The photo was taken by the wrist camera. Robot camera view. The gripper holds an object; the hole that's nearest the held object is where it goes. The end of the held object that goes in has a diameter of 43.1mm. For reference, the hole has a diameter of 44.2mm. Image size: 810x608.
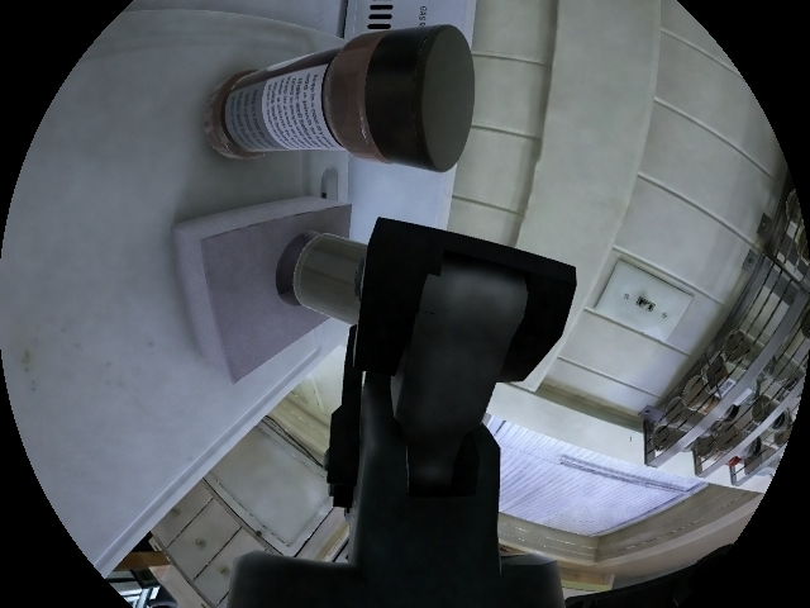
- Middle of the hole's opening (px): (304, 269)
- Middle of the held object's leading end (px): (312, 268)
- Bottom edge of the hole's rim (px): (292, 305)
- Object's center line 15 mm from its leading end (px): (335, 276)
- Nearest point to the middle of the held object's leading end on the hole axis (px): (309, 270)
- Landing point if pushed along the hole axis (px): (308, 266)
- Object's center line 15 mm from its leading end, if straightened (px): (332, 275)
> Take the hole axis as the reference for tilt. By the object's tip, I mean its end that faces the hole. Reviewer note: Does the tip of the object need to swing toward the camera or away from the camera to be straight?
The tip needs to swing 9° away from the camera.
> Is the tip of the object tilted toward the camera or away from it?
toward
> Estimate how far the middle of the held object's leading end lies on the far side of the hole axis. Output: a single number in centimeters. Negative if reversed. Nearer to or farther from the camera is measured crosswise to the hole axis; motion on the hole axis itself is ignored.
+0.23
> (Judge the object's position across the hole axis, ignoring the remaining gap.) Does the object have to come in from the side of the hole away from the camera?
Yes
